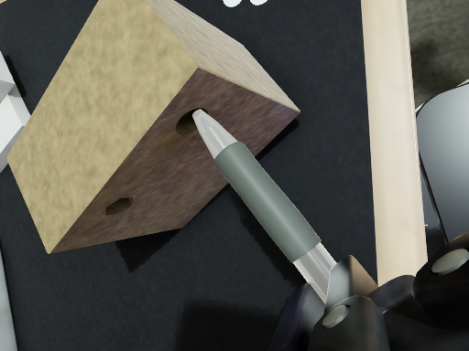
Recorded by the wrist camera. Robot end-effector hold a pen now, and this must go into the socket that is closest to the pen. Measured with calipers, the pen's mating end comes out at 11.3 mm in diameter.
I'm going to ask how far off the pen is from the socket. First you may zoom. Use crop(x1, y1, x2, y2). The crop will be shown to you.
crop(110, 50, 270, 210)
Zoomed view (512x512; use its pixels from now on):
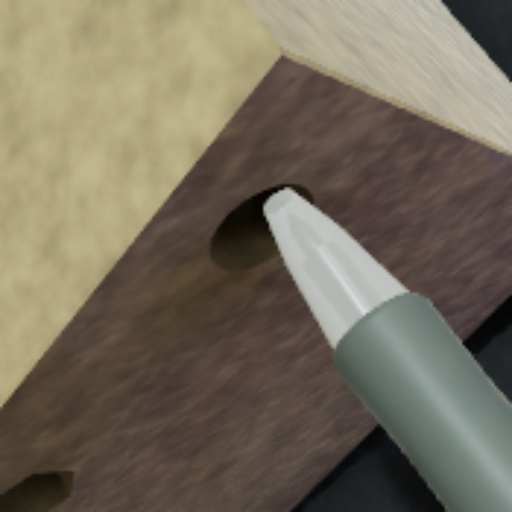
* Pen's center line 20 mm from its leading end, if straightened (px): (384, 348)
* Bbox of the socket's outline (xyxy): [209, 184, 314, 271]
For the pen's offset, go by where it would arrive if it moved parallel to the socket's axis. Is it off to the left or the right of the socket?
right
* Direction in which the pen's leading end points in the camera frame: [-0.59, -0.77, 0.24]
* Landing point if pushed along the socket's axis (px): (275, 197)
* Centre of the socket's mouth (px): (262, 228)
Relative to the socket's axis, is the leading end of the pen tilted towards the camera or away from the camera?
Towards
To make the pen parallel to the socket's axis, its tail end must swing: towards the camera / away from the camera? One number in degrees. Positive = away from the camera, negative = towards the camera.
-6
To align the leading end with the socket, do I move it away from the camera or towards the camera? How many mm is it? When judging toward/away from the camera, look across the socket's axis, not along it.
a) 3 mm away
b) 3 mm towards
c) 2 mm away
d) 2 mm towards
a
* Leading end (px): (278, 201)
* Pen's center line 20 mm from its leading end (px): (393, 350)
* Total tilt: 6 degrees
